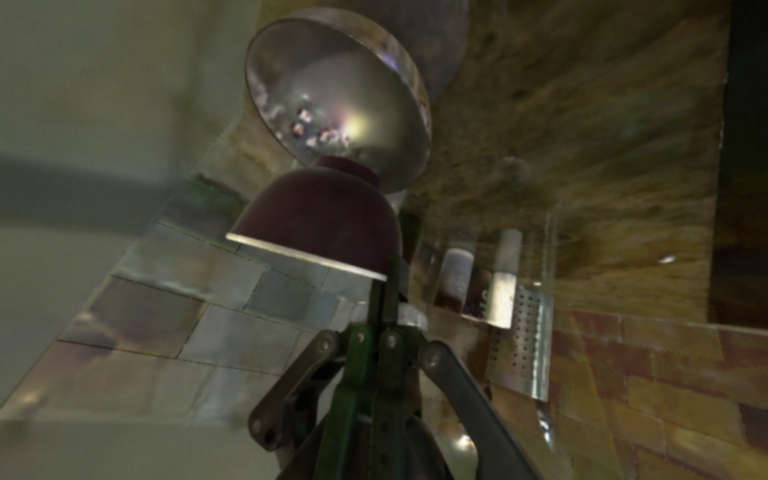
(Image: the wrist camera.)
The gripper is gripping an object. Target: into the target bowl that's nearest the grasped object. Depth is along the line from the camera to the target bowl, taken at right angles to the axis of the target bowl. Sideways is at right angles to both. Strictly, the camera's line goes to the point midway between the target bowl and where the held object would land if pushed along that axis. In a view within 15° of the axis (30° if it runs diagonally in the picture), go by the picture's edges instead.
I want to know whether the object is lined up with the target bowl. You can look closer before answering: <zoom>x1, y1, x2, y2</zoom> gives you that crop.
<zoom>110, 0, 510, 400</zoom>
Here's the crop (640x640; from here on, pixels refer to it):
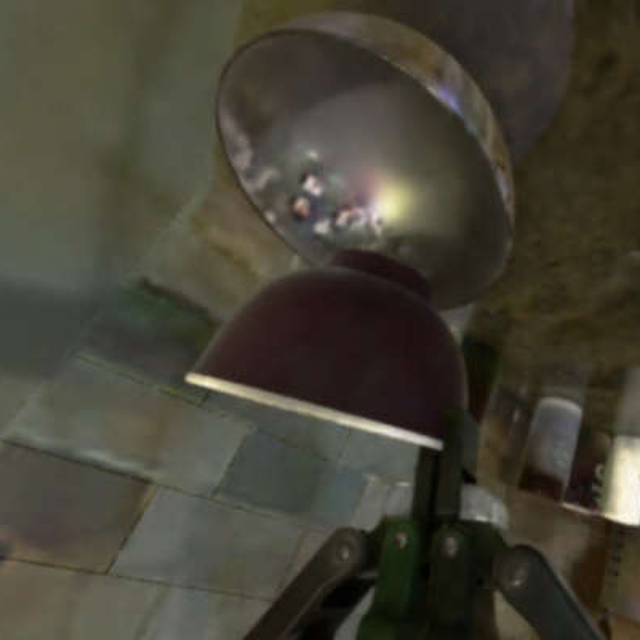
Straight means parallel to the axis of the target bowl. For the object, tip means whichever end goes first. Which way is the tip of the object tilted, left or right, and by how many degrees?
Left, 8 degrees
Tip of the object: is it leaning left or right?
Left.
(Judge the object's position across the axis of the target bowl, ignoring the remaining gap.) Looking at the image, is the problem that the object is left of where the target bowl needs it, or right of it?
It's right of it.
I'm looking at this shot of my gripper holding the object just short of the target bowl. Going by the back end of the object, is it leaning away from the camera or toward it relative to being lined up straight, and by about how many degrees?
Away from the camera, 8°
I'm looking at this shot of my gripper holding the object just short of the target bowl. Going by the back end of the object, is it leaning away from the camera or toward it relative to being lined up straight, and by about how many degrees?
Away from the camera, 8°
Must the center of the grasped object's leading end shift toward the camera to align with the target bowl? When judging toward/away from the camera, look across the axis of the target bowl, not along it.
Yes
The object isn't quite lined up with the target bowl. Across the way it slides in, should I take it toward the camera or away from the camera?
toward
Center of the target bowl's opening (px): (366, 219)
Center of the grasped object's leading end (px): (381, 281)
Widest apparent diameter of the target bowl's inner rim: 341 px
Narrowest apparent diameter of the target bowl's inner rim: 206 px
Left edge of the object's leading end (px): (325, 258)
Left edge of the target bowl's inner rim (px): (217, 125)
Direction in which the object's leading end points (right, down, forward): [0.26, -0.95, 0.17]
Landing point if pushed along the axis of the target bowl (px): (390, 263)
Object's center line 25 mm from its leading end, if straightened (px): (359, 325)
